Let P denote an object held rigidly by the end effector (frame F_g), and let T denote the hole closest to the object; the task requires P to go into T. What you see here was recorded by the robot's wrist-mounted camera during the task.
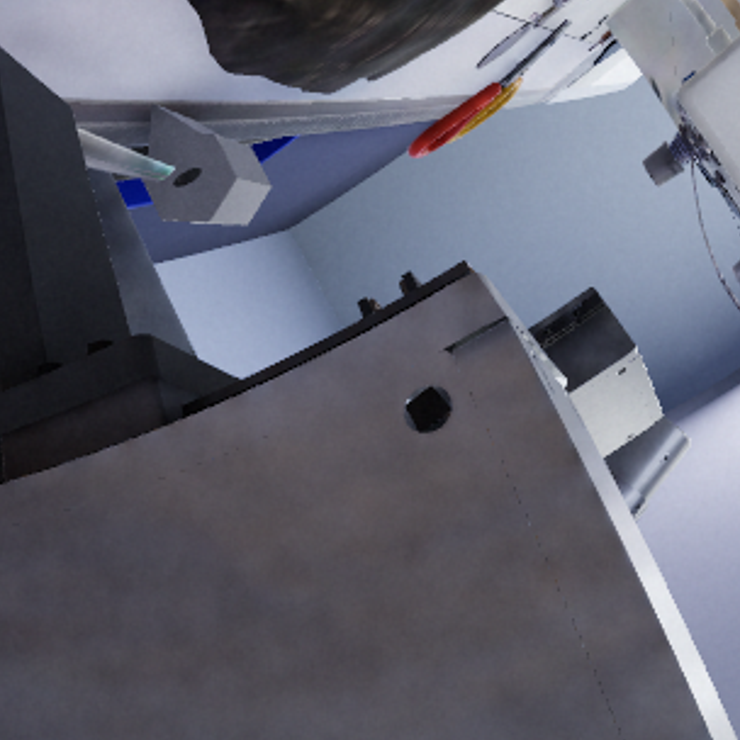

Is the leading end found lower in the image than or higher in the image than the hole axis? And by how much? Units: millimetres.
0.6 mm lower
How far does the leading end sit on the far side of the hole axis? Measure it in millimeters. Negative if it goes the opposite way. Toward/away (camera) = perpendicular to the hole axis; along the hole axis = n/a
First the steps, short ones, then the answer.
Leading end at (164, 174), hole at (187, 177)
Gap along the axis ≈ 31.0 mm
Pushed straight in, it lands at (200, 182)
Its miss has a component of 13.5 px towards the camera
Scale that way ≈ 2.82 px/mm
Offset = 13.5 / 2.82 = 4.8 mm
Answer: -4.8
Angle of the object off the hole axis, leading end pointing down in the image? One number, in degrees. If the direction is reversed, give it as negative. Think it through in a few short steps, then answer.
Leading end at (164, 174)
30 mm back along its center line: (115, 160)
If it were straight, that would be at (122, 164)
The difference has a component of 3.1 px up in the image
At about 3.73 px/mm, that's 3.1 / 3.73 = 0.8 mm
Its rear end leans asin(0.8 / 30) = 2° that way, so its leading end points down in the image
Answer: 2
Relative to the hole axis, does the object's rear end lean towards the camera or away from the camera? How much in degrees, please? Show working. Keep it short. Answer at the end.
Leading end at (164, 174)
30 mm back along its center line: (115, 160)
If it were straight, that would be at (122, 164)
The difference has a component of 7.5 px away from the camera
At about 3.41 px/mm, that's 7.5 / 3.41 = 2.2 mm
Its rear end leans asin(2.2 / 30) = 4° that way, so its leading end points towards the camera
Answer: 4° away
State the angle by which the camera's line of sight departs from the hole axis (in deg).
21
